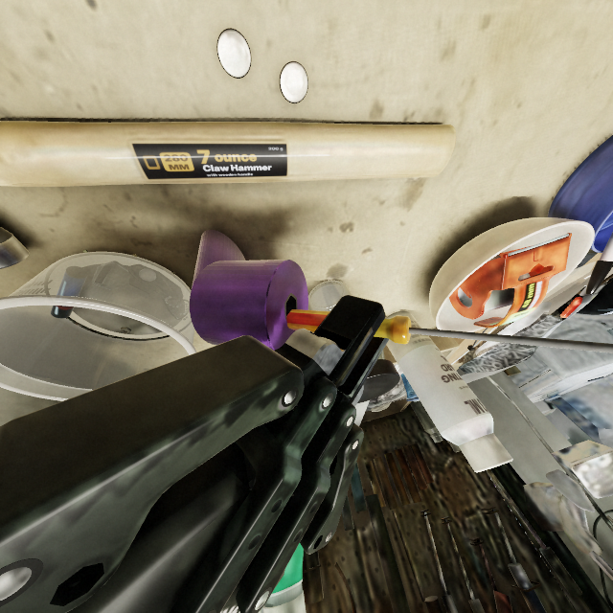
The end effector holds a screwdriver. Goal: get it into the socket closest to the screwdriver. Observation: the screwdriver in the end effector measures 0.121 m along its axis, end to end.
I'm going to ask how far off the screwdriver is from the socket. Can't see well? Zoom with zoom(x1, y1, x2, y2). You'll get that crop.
zoom(250, 280, 350, 380)
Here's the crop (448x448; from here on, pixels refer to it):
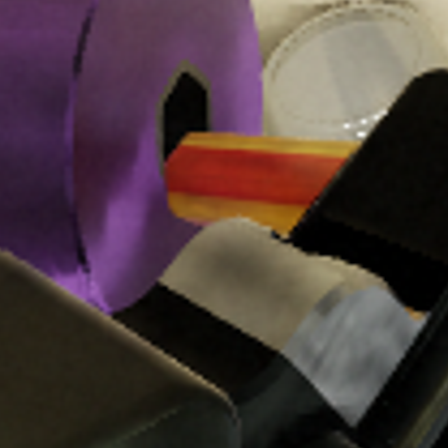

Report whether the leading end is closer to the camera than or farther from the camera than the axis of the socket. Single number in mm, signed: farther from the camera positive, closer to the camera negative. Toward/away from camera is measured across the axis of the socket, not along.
-1.7

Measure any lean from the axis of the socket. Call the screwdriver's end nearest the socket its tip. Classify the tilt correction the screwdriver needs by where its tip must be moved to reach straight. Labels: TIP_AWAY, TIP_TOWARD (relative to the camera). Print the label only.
TIP_TOWARD

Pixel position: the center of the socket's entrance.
(186, 126)

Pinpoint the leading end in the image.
(189, 178)

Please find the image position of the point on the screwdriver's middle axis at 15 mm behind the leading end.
(289, 187)

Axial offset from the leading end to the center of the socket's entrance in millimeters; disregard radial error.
1.8 mm

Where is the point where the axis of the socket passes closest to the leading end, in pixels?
(199, 127)

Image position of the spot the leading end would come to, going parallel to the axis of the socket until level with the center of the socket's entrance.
(176, 176)

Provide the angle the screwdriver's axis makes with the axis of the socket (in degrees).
14°
